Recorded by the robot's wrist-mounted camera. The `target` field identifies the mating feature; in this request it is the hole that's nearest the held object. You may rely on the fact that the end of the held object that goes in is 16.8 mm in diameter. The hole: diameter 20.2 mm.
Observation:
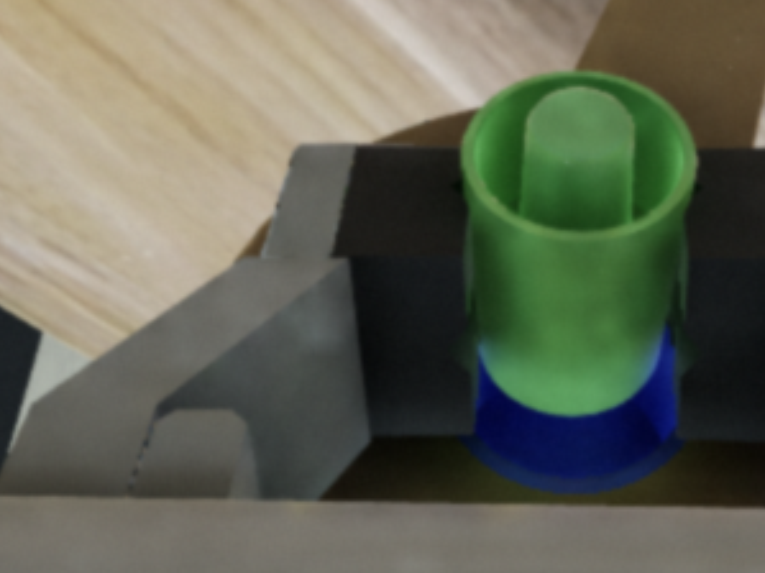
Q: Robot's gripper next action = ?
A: Shift the held object 2 mm to the near side. Then push it straight in.
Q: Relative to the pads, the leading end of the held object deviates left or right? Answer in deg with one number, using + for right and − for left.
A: -2.0
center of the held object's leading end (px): (569, 340)
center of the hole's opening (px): (570, 373)
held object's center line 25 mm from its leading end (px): (579, 140)
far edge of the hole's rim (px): (579, 279)
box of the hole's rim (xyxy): [453, 279, 687, 477]
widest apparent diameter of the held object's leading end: 183 px
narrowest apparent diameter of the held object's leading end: 148 px
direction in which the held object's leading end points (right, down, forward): [0.00, 0.64, 0.77]
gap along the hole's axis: 1 mm
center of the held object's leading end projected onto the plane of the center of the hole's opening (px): (568, 349)
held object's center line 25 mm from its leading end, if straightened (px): (586, 148)
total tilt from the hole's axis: 2.1 degrees
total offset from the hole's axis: 2 mm
